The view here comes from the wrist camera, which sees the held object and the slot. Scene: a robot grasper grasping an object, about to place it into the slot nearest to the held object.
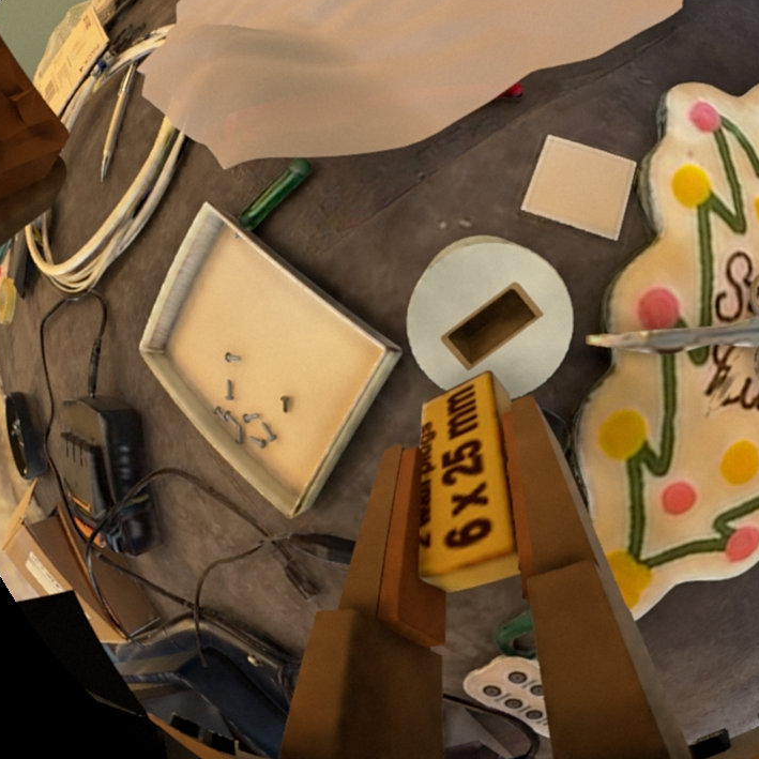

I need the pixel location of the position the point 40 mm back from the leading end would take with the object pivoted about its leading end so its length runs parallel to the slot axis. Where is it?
(472, 523)

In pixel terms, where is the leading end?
(464, 394)

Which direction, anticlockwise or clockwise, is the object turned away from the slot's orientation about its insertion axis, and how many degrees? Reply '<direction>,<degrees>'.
clockwise,5.2

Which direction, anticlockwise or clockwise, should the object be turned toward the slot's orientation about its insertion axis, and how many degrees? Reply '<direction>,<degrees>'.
anticlockwise,5.2

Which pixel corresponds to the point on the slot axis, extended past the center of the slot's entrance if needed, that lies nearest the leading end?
(495, 338)

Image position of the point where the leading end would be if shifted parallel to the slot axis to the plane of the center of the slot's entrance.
(464, 378)

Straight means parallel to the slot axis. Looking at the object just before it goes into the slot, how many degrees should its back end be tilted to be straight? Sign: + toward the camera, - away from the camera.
+15.2°

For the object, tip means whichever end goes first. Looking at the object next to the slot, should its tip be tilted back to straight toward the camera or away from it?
Its tip should be tilted back away from the camera.

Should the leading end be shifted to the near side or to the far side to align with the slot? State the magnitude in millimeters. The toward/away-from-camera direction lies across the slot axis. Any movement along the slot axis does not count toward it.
Near side, 11.6 mm

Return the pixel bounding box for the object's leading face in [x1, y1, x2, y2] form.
[421, 365, 508, 420]

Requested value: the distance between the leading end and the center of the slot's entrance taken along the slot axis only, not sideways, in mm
9.4 mm

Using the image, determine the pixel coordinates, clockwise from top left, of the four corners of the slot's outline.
(446, 336), (513, 285), (536, 316), (470, 365)

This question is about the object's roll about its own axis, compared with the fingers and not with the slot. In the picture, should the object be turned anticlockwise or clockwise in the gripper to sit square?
clockwise

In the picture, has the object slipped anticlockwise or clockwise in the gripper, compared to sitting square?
anticlockwise

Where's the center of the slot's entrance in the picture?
(491, 326)

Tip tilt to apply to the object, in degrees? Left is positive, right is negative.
+2.3°

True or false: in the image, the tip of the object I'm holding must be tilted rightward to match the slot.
False

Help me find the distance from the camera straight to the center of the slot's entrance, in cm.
9.2 cm
